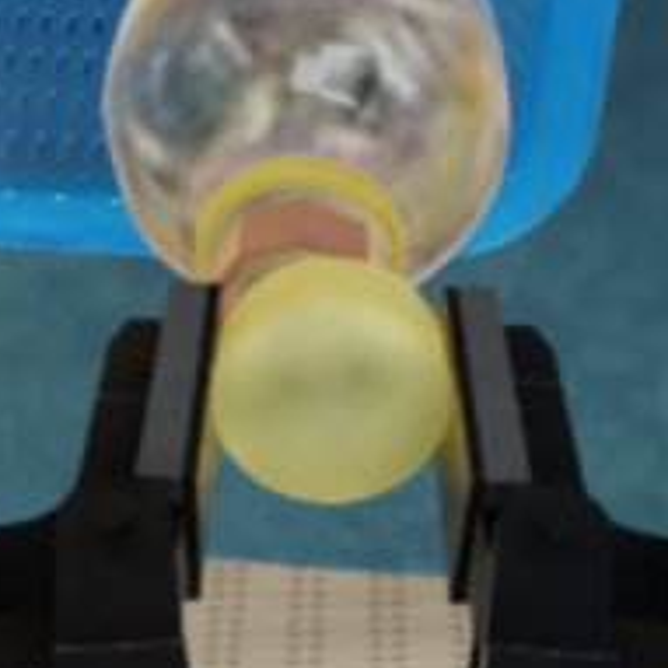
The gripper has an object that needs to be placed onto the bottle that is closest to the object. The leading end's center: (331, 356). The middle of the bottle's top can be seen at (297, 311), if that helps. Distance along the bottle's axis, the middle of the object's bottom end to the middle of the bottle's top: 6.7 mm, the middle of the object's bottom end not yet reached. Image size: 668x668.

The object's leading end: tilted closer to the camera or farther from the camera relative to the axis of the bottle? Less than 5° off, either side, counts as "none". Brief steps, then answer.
Leading end at (331, 356)
10 mm back along its center line: (331, 392)
If it were straight, that would be at (330, 408)
The difference has a component of 14.0 px closer to the camera
At about 5.87 px/mm, that's 14.0 / 5.87 = 2.4 mm
Its back end leans asin(2.4 / 10) = 14° that way, so its leading end points farther from the camera
Answer: Farther
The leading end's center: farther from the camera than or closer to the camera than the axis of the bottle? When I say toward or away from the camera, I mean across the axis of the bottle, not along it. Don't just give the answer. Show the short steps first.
Leading end at (331, 356), bottle at (297, 311)
Gap along the axis ≈ 6.7 mm
Pushed straight on, it lands at (332, 324)
Its miss has a component of 11.8 px farther from the camera
Scale that way ≈ 5.75 px/mm
Offset = 11.8 / 5.75 = 2.1 mm
Answer: Farther
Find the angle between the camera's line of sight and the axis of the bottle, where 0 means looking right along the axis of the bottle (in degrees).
39
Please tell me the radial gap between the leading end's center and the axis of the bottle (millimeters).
5.2
